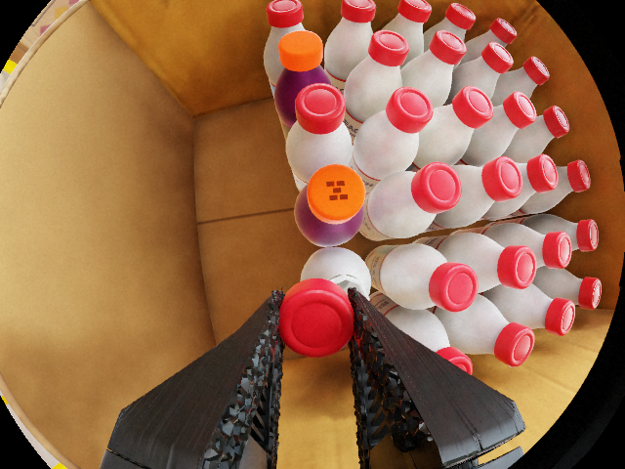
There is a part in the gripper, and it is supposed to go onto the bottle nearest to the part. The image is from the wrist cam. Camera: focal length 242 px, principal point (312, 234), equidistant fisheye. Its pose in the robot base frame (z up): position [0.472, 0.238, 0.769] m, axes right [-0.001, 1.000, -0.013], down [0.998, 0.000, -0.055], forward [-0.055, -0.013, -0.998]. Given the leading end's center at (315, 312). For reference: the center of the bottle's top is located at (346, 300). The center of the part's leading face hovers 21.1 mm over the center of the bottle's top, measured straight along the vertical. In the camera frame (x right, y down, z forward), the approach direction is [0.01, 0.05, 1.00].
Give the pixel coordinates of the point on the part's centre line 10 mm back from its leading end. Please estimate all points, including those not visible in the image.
(316, 322)
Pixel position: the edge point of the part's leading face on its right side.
(351, 311)
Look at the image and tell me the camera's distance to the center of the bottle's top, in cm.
12.3 cm
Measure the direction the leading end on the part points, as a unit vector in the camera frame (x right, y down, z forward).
[0.00, -0.06, 1.00]
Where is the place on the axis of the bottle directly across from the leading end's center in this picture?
(352, 311)
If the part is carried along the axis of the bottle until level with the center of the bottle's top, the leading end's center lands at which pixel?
(315, 301)
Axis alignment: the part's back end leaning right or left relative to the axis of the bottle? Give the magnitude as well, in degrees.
1 degree right
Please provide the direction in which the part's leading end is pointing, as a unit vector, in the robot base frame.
[-0.11, -0.01, -0.99]
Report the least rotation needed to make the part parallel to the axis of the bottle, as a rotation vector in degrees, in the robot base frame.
[1, -6, 0]
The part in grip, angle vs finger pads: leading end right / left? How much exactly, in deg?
0 degrees
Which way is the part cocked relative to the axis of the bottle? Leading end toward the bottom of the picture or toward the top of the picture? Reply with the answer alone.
Up
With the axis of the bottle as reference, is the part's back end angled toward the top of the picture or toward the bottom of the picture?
Down
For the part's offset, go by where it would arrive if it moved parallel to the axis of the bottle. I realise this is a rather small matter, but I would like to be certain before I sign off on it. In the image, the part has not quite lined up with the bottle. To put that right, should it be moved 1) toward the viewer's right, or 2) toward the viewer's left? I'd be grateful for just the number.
1
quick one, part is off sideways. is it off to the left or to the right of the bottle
to the left
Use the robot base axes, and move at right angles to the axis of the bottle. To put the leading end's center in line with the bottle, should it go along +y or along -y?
+y
